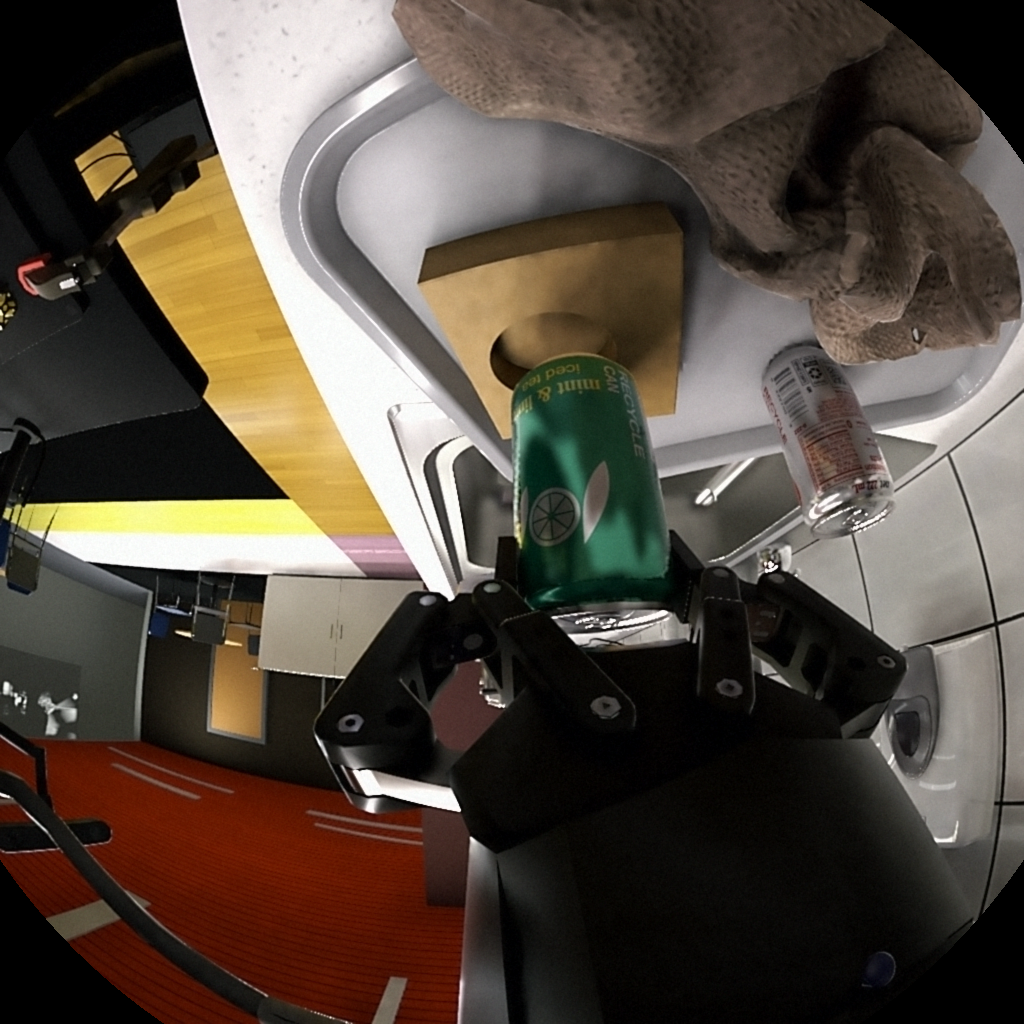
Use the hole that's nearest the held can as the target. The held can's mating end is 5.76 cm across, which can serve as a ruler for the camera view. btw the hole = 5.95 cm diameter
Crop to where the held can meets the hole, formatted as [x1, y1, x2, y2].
[430, 240, 860, 670]
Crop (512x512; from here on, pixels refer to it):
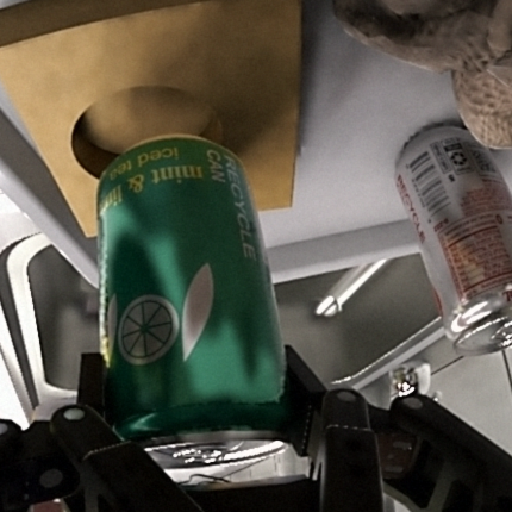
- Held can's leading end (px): (171, 175)
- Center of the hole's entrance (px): (147, 142)
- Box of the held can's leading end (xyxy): [109, 131, 231, 210]
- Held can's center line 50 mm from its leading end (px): (186, 291)
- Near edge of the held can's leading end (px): (167, 132)
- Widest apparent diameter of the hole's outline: 152 px
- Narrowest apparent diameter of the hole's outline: 103 px
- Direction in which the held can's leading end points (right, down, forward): [-0.03, -0.92, 0.40]
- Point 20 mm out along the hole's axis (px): (151, 181)
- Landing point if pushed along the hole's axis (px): (167, 148)

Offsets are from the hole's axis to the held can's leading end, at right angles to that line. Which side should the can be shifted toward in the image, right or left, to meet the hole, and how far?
Left, 7.7 mm

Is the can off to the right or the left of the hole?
It's off to the right.

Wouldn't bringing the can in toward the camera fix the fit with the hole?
Yes
